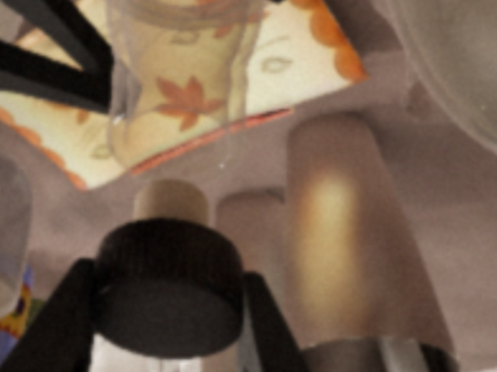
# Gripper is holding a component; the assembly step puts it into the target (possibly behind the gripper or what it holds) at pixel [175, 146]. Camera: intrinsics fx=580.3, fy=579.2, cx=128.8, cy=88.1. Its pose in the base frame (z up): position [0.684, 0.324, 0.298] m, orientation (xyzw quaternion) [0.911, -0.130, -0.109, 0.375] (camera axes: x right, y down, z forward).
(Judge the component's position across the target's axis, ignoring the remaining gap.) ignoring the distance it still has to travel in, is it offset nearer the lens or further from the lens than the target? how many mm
further from the lens, 6.9 mm

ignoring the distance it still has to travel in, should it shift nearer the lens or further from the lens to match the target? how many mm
nearer the lens, 6.9 mm

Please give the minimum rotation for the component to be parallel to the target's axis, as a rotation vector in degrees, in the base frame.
[6, -2, 0]

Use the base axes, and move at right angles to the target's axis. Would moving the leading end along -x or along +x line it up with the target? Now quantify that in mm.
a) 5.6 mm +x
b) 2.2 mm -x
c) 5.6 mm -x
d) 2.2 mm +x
d

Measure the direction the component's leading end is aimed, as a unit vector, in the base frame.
[-0.03, -0.10, -0.99]

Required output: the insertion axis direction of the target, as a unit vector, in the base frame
[0.00, 0.00, -1.00]

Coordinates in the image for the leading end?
x=172, y=201

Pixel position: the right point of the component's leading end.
x=208, y=204

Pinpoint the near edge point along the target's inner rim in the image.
x=177, y=110

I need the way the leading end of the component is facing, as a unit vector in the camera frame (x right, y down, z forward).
[0.10, -0.63, 0.77]

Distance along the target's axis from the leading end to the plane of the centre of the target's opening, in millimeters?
9.2 mm

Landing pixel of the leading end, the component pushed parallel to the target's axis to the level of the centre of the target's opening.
x=174, y=166
